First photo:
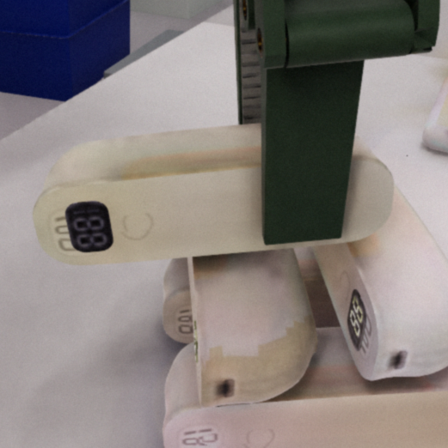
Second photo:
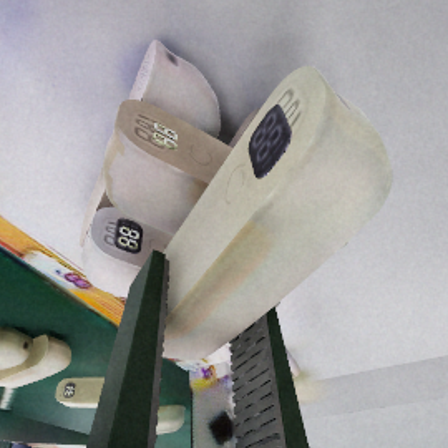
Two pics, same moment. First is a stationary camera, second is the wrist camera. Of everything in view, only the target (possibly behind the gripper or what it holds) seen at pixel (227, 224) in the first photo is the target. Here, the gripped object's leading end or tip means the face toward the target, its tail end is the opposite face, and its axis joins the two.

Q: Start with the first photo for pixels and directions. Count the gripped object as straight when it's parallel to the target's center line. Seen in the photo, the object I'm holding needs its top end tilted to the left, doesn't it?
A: No
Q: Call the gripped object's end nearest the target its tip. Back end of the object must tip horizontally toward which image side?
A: Right
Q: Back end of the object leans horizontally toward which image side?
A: Left
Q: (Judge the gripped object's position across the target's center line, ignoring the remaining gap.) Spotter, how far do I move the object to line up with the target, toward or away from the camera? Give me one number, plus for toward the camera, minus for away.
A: -12.2 mm
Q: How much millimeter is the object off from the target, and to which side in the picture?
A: 5.7 mm to the left
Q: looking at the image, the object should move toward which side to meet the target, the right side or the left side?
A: the right side
